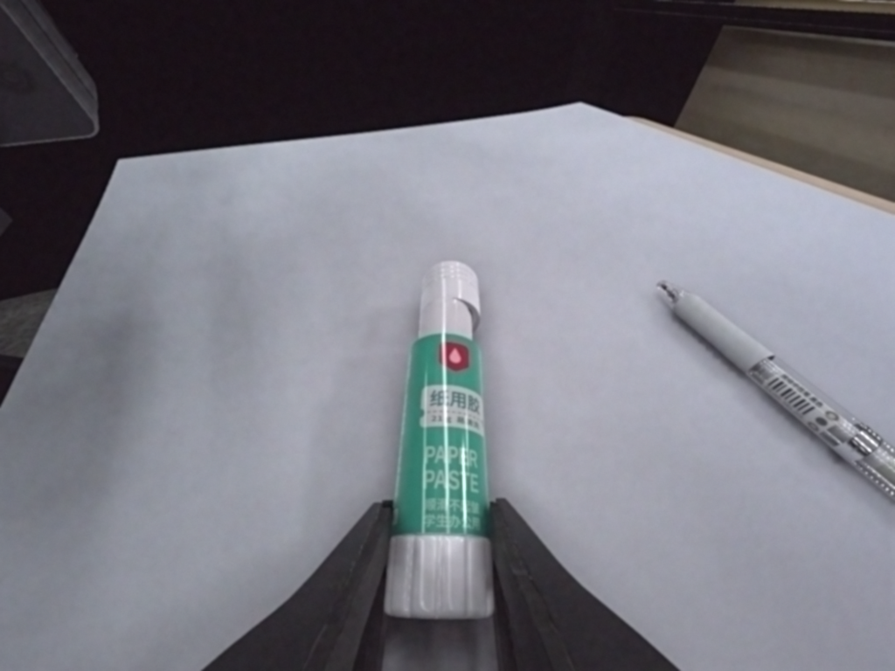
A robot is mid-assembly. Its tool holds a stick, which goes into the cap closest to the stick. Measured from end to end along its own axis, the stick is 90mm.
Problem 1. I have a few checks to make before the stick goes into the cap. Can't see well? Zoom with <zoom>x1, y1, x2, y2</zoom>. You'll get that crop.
<zoom>280, 240, 560, 520</zoom>
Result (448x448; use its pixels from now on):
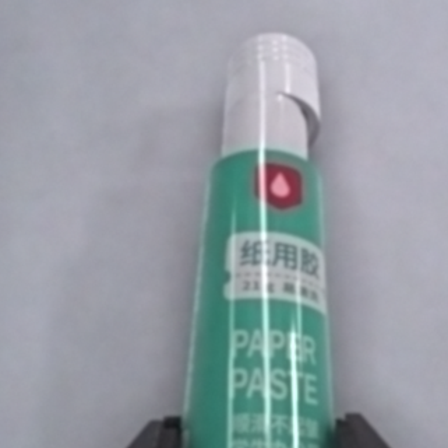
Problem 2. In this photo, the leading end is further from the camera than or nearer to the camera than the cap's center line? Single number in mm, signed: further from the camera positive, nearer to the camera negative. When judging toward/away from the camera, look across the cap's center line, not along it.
-9.0
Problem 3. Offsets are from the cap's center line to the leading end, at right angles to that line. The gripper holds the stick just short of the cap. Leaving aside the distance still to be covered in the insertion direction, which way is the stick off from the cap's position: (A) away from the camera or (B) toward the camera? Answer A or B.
B
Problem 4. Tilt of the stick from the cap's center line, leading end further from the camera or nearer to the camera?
Nearer
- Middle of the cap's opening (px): [271, 129]
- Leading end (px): [265, 116]
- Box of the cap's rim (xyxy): [231, 98, 312, 156]
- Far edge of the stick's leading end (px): [265, 139]
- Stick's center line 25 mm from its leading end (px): [263, 205]
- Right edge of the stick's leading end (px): [301, 116]
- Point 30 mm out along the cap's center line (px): [271, 223]
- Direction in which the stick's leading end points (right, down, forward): [0.02, -0.80, 0.60]
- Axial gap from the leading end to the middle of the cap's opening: 4.9 mm
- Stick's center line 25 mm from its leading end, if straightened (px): [263, 198]
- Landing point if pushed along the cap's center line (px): [265, 102]
